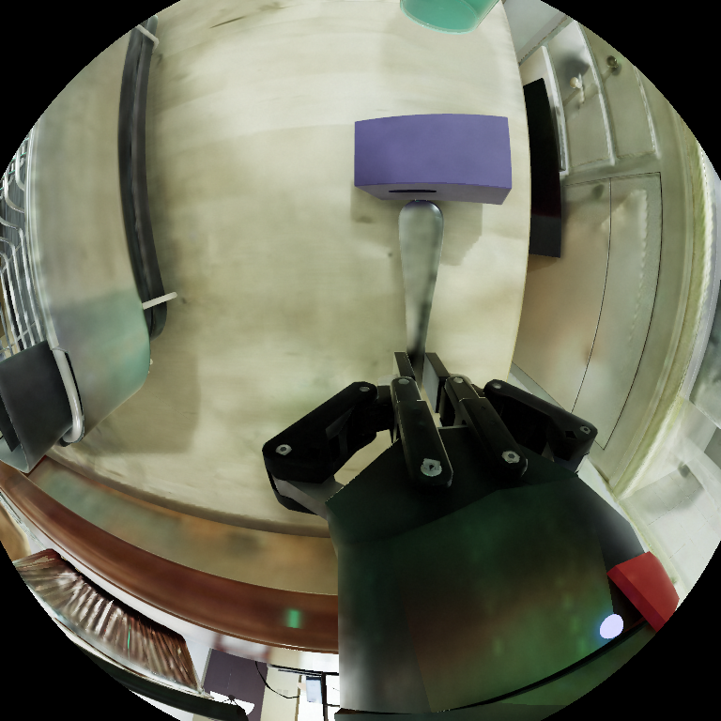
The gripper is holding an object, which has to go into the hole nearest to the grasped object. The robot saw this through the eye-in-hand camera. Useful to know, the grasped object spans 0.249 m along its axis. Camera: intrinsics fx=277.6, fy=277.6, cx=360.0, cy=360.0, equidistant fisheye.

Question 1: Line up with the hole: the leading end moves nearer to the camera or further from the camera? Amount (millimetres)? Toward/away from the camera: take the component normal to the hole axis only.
Can't tell exactly from this view: somewhere between 7 mm nearer and 4 mm further. I'd look again from closer, or from another side.

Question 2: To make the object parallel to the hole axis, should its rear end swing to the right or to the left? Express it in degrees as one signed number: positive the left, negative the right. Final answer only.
0

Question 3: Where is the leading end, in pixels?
(421, 199)

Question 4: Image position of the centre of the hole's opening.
(412, 191)

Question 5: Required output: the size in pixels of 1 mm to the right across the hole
1.9

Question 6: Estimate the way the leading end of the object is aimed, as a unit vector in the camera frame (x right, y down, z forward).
[-0.01, -0.91, -0.41]

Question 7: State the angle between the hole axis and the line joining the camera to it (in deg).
77 degrees

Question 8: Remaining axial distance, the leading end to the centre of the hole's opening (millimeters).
4 mm

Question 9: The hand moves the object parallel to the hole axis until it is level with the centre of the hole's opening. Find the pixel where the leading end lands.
(421, 193)

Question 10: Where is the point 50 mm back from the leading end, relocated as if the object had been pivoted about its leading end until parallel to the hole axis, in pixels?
(418, 289)
